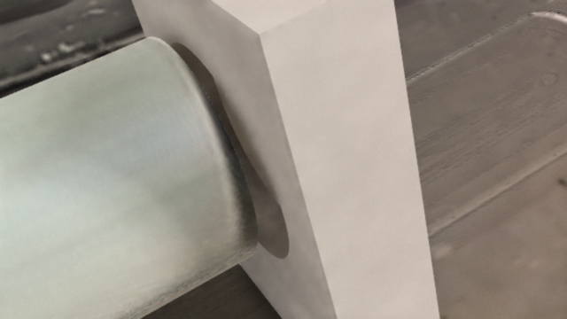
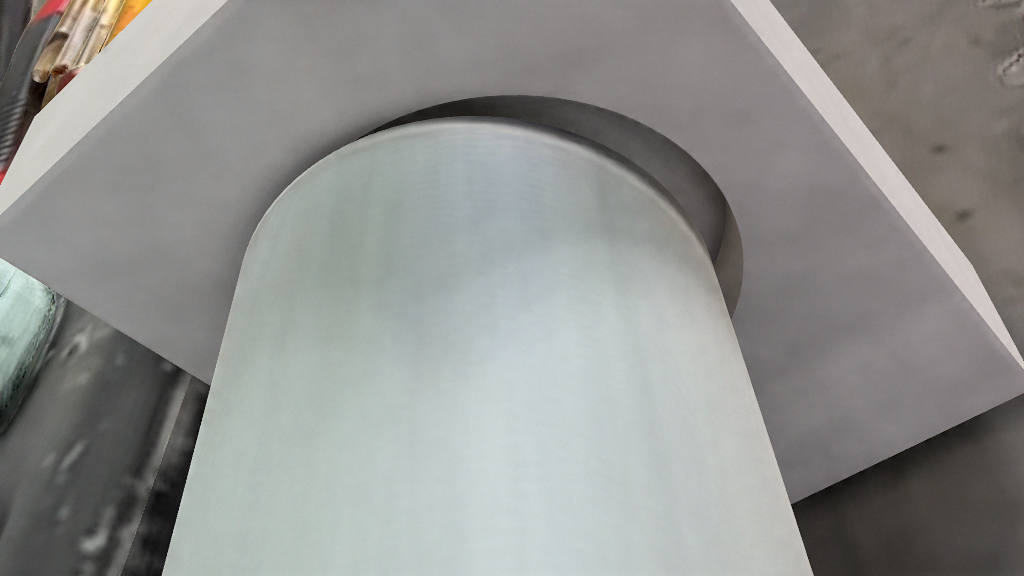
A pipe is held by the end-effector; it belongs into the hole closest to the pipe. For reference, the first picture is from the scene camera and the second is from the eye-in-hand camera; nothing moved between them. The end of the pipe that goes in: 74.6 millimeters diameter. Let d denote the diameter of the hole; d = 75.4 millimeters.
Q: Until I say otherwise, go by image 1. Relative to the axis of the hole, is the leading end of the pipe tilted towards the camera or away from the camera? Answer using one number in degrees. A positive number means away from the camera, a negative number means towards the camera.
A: +5
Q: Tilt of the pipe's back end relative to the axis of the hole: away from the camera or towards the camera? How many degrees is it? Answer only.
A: towards, 5°
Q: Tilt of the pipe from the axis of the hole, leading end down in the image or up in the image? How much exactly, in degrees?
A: down, 1°
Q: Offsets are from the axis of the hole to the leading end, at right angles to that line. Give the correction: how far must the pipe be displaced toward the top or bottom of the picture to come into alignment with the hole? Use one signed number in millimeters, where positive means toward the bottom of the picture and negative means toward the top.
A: +5.1 mm
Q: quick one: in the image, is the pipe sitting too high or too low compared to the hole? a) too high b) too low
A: a
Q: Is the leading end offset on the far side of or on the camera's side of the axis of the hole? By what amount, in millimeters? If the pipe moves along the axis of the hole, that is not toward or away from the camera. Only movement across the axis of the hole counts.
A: far side, 1.0 mm
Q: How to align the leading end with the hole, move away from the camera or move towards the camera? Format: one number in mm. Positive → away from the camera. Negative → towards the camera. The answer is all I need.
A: -1.0
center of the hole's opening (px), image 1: (225, 153)
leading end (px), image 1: (198, 148)
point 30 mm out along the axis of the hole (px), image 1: (139, 198)
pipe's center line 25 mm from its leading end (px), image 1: (125, 184)
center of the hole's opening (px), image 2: (511, 293)
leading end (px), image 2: (479, 323)
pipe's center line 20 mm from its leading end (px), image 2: (482, 413)
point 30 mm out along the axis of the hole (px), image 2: (520, 439)
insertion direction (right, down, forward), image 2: [-0.04, -0.68, 0.73]
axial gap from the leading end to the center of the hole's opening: 6.9 mm
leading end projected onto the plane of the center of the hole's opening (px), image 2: (478, 293)
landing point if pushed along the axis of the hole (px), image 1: (217, 139)
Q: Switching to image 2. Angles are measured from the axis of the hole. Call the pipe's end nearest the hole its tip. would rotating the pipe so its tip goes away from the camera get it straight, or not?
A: no
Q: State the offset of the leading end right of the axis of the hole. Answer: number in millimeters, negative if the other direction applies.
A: -5.2
